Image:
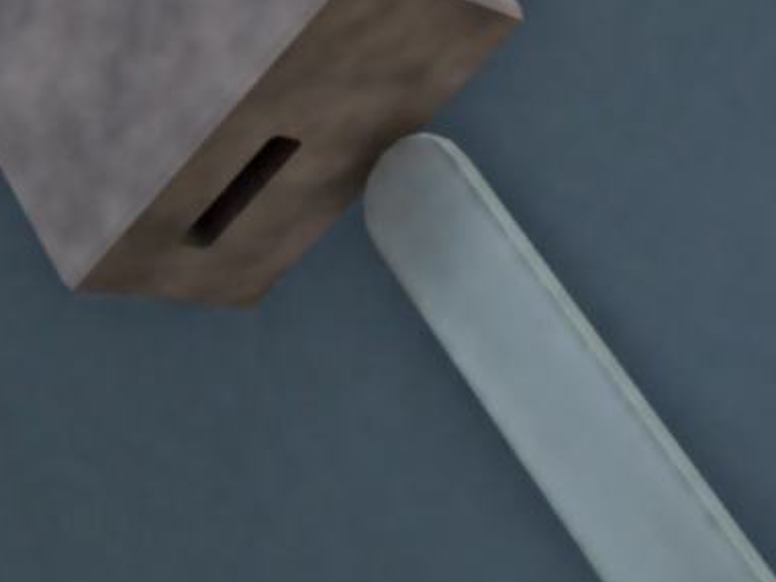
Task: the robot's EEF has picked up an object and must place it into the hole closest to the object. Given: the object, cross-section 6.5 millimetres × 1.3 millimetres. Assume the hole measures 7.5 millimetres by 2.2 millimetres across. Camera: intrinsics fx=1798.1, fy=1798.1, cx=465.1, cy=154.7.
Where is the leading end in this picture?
[387, 155]
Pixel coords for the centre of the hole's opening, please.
[239, 193]
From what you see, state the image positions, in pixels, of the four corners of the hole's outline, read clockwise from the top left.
[273, 134], [305, 141], [207, 249], [174, 244]
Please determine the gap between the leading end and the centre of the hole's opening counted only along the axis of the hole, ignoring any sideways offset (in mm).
1
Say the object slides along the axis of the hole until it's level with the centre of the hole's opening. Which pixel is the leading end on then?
[378, 141]
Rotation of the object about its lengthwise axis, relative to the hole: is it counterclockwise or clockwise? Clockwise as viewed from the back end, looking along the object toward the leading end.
counterclockwise
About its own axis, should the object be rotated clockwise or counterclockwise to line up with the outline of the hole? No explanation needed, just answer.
clockwise
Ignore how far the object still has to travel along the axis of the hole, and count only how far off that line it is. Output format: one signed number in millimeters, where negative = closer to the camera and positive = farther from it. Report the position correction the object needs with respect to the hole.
-3
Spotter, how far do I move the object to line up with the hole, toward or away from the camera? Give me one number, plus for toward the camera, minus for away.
+3 mm
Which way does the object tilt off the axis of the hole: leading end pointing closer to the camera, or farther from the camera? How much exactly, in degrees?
1° closer
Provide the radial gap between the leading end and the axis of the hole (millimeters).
7
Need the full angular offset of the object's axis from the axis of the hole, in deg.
1
